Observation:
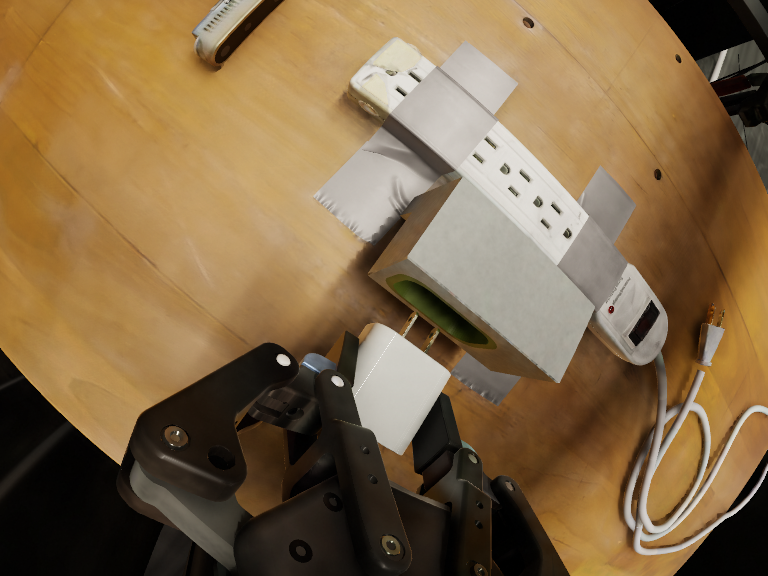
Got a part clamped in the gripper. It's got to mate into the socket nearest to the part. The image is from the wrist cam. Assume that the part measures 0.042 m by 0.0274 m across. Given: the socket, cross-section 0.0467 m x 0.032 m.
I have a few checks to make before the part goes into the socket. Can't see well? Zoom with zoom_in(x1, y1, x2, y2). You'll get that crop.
zoom_in(310, 230, 550, 470)
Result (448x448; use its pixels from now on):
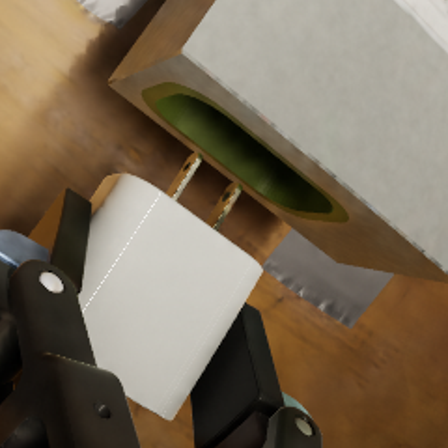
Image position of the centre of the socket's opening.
(243, 157)
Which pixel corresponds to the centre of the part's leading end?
(218, 169)
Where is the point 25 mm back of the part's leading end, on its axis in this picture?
(164, 255)
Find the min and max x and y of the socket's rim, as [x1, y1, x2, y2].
[155, 93, 332, 213]
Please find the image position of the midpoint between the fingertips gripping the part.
(139, 277)
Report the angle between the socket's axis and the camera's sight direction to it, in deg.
74.6
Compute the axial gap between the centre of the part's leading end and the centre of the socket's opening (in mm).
3.6
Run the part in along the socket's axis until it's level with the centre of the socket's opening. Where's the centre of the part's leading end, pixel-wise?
(225, 157)
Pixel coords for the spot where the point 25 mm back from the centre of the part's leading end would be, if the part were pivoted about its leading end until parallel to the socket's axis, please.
(161, 254)
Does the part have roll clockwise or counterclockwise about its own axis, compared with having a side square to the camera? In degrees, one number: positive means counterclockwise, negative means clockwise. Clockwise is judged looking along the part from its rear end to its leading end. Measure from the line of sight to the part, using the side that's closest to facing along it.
-19.3
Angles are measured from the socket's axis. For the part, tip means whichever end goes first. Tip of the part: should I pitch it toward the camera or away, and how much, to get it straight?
Toward, 3.8°
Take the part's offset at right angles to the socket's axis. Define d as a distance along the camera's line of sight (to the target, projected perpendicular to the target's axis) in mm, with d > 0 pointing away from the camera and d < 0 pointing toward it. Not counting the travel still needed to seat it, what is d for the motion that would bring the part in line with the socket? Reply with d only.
-8.7
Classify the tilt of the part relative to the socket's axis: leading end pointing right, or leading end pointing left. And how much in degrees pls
1.6° left
